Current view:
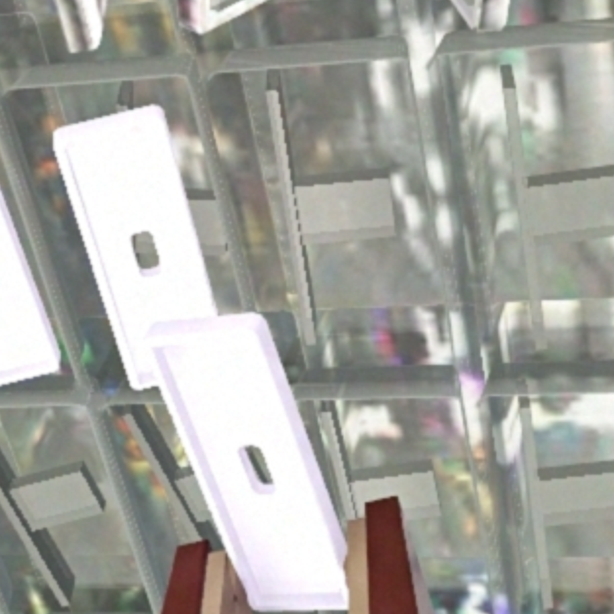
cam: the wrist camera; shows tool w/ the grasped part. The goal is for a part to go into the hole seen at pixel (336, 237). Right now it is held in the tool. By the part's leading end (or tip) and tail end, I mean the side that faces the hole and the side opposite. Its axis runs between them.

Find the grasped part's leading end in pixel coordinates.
(261, 459)
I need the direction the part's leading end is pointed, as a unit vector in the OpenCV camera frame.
[0.25, -0.55, 0.80]
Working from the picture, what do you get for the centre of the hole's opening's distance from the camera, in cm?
16.4 cm
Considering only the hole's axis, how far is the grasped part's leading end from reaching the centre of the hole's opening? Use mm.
23.2 mm
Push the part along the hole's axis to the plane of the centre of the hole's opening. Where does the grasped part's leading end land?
(302, 318)
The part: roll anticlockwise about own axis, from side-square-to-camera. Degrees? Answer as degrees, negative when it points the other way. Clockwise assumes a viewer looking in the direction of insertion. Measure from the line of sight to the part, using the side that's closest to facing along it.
34
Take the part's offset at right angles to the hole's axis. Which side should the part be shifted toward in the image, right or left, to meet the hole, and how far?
Right, 1.1 mm
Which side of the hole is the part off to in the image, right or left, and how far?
Left, 1.1 mm
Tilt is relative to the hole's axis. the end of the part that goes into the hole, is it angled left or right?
right
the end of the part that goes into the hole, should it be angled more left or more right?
left
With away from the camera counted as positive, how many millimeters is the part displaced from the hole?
12.1 mm
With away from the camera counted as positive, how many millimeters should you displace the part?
-12.1 mm
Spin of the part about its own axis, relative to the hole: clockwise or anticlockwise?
Anticlockwise
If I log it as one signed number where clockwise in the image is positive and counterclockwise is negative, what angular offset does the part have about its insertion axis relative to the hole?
-6°
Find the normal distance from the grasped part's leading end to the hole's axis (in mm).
12.2
